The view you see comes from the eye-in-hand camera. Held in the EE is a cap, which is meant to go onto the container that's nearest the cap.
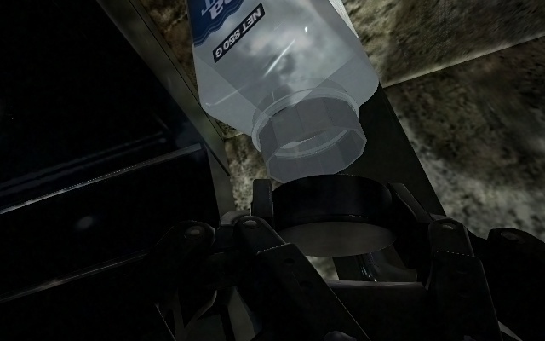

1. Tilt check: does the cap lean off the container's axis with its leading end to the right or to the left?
right
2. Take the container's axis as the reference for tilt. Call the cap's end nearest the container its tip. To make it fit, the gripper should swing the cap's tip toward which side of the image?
Left
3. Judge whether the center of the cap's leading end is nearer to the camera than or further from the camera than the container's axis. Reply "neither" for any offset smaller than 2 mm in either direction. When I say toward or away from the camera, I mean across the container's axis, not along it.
further
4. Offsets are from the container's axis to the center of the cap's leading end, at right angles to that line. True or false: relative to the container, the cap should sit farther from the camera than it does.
False
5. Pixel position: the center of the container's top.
(316, 158)
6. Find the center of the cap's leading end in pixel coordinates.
(328, 200)
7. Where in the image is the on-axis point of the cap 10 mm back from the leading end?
(329, 221)
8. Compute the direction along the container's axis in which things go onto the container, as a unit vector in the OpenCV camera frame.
[-0.22, -0.85, 0.47]
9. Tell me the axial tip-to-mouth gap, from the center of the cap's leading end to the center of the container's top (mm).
21.1 mm
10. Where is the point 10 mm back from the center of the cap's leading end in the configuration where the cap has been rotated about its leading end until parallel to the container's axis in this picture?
(335, 221)
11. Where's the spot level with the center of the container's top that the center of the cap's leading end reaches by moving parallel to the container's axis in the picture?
(315, 161)
